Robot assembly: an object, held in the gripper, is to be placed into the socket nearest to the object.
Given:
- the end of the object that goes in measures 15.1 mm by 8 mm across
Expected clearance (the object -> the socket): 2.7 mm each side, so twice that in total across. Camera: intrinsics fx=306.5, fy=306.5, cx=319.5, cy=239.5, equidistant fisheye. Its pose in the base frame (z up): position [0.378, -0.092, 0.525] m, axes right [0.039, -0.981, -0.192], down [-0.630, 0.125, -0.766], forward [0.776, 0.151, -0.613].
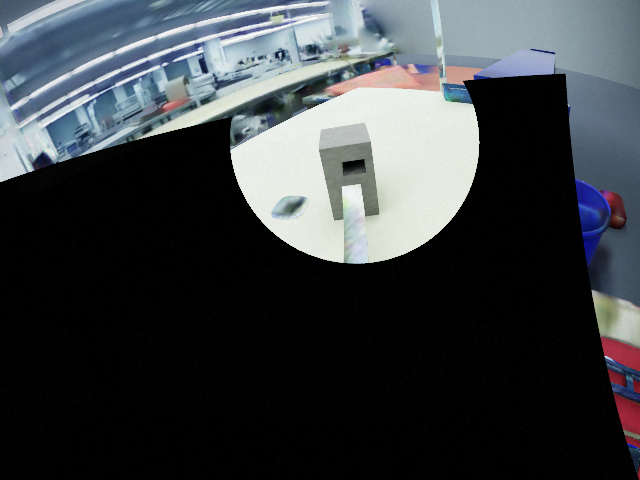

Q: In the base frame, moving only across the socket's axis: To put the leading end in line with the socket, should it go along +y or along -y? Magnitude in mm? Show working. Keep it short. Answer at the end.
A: Move right ≈ 3.9 mm, along [0.00, -1.00, -0.04]
Move farther from the camera ≈ -5.6 mm, along [0.00, 0.04, -1.00]
y: 3.9 × -1.0 + -5.6 × 0.04 = -4.1 mm
Final answer: 4.1 mm -y
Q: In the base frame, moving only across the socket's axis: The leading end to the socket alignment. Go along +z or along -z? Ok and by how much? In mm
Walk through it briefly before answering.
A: Move right ≈ 3.9 mm, along [0.00, -1.00, -0.04]
Move farther from the camera ≈ -5.6 mm, along [0.00, 0.04, -1.00]
z: 3.9 × -0.04 + -5.6 × -1.0 = 5.4 mm
Final answer: 5.4 mm +z
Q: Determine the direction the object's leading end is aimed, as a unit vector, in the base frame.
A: [1.00, 0.00, 0.10]
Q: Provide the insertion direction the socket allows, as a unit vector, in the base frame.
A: [1.00, 0.00, 0.00]
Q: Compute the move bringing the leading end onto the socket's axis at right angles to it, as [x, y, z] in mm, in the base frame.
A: [0.0, -4.1, 5.5]
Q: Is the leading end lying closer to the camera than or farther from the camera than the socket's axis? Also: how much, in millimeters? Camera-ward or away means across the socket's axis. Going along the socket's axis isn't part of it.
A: 5.6 mm farther
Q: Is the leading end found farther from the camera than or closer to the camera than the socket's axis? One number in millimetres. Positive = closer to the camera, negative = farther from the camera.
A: -5.6
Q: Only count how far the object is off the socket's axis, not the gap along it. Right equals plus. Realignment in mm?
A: 3.9 mm
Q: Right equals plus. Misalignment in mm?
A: -3.9 mm
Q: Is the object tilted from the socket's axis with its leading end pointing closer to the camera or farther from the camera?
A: closer
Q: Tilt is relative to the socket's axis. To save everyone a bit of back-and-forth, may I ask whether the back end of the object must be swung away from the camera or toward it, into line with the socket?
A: Toward
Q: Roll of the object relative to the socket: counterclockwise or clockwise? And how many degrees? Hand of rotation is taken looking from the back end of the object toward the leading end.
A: 1 degree clockwise
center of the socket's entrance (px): (354, 167)
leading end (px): (351, 189)
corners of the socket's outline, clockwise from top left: (341, 162), (364, 158), (366, 172), (343, 176)
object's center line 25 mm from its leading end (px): (353, 208)
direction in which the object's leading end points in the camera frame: [0.02, -0.70, 0.71]
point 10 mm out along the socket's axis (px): (354, 172)
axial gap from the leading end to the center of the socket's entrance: 27.9 mm
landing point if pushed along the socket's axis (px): (350, 173)
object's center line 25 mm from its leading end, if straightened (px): (353, 206)
